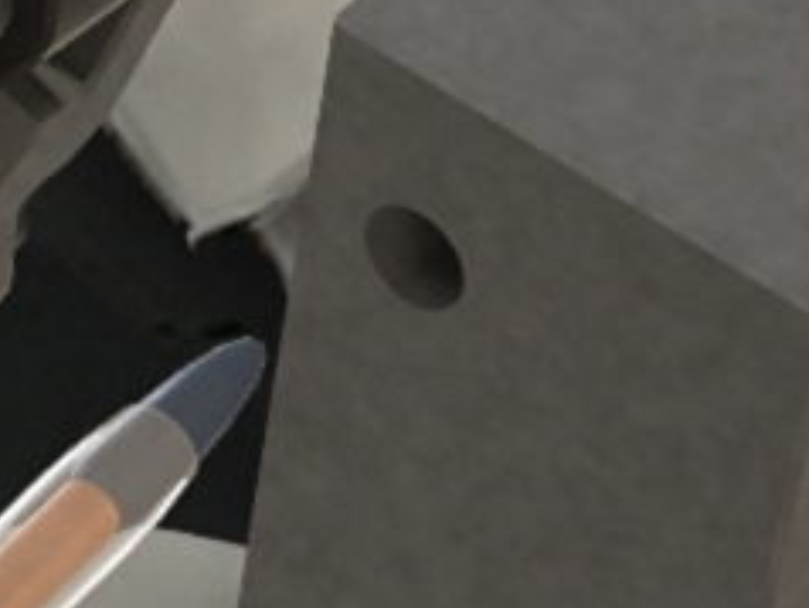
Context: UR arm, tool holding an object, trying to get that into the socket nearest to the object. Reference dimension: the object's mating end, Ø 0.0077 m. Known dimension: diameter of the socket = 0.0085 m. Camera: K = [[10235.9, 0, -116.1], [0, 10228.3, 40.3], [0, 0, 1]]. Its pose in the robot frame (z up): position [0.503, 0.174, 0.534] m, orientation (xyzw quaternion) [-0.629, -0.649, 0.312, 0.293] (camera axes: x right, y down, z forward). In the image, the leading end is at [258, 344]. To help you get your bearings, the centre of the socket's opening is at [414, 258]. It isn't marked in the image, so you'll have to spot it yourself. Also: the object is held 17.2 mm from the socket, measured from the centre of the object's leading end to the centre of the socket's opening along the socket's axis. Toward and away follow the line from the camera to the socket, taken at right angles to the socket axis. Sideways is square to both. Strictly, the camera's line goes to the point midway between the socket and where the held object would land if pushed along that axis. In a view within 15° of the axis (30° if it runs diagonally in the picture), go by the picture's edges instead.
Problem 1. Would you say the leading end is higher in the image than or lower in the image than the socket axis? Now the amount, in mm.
2.4 mm higher
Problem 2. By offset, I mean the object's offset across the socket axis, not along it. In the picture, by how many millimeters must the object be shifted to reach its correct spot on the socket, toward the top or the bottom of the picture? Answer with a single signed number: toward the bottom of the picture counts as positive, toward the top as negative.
+2.4 mm
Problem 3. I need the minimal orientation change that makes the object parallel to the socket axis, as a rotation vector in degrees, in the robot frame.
[-3, -4, 0]
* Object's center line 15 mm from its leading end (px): [124, 476]
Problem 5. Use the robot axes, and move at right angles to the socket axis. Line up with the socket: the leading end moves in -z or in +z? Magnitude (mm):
3.6 mm -z
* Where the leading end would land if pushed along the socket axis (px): [409, 215]
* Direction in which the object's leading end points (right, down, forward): [0.62, -0.57, 0.54]
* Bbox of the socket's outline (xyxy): [364, 204, 464, 311]
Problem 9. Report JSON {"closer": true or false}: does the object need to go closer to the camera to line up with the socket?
{"closer": false}
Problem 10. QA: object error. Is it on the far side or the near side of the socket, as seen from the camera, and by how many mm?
Near side, 2.7 mm
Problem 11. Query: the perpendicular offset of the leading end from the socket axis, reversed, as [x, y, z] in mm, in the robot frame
[0.3, 0.4, -3.6]
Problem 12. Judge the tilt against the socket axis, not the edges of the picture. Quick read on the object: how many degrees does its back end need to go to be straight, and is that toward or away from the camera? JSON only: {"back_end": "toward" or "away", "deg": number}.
{"back_end": "toward", "deg": 4}
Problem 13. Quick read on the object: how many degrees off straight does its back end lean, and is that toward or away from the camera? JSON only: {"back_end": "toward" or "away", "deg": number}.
{"back_end": "away", "deg": 4}
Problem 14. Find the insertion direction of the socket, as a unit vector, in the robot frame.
[-0.80, 0.60, 0.00]
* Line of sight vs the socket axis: 52 deg
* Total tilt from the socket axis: 5 deg
